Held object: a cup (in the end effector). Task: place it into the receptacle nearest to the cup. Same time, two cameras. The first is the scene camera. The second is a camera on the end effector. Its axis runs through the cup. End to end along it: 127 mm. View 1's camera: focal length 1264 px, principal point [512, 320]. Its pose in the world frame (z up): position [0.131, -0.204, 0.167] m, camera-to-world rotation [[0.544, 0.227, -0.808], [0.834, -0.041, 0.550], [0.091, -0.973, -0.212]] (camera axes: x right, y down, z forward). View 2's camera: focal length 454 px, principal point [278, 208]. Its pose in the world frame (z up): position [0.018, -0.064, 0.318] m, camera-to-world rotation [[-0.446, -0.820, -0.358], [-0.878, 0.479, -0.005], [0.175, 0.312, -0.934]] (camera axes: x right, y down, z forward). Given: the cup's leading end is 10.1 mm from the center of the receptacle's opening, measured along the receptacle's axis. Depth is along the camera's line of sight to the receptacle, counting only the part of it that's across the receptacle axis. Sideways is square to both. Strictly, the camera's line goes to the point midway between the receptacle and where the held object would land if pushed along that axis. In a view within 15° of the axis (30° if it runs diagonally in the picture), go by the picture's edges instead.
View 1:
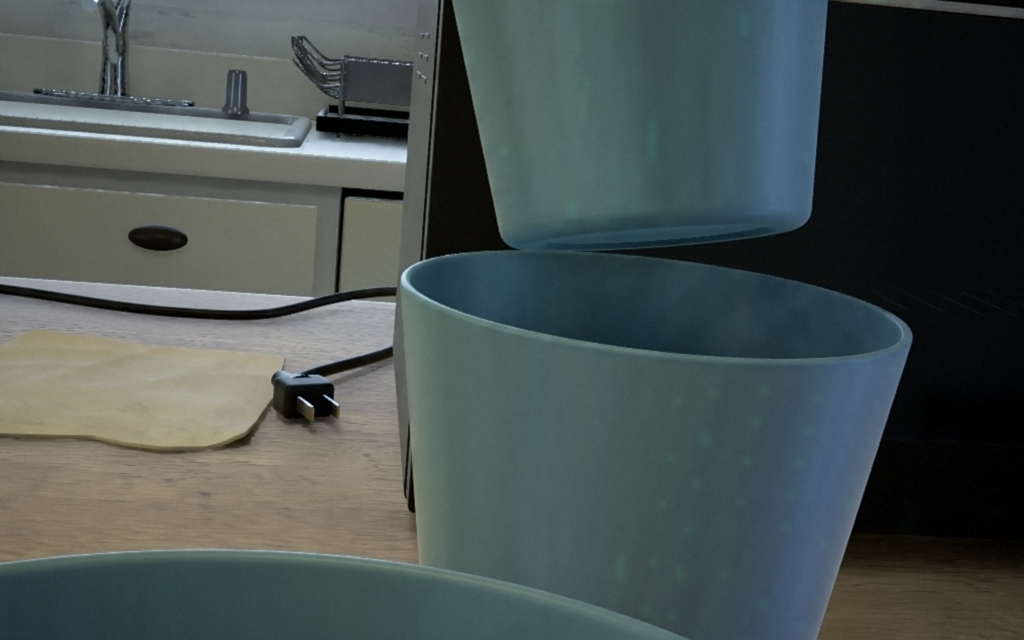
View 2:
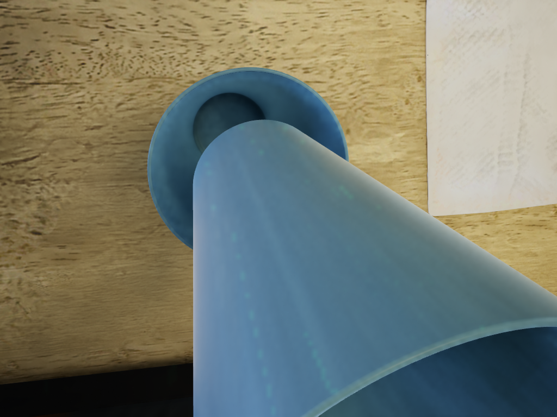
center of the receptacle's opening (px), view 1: [652, 296]
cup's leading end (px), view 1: [654, 238]
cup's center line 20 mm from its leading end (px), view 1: [647, 123]
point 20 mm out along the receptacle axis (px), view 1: [665, 181]
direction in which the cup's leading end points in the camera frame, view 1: [0.06, 1.00, -0.01]
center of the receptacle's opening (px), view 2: [252, 172]
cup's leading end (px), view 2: [256, 178]
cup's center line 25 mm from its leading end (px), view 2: [274, 210]
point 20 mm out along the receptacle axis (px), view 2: [258, 185]
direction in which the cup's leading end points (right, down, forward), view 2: [-0.29, -0.52, 0.80]
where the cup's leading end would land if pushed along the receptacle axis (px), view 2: [253, 172]
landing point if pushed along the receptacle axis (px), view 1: [647, 295]
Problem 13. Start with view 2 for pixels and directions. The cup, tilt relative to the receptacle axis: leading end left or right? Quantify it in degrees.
1 degree left
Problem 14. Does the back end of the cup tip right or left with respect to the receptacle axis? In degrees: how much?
1 degree right
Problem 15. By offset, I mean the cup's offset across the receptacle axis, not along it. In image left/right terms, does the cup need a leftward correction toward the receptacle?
Yes
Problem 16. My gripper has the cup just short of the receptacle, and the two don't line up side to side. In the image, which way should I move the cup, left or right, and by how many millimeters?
Left, 0.7 mm
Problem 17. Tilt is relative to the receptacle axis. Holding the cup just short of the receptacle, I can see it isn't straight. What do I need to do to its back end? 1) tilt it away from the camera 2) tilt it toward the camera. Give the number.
2
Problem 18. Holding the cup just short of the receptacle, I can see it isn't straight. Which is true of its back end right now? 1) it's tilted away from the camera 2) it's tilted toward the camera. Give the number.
1
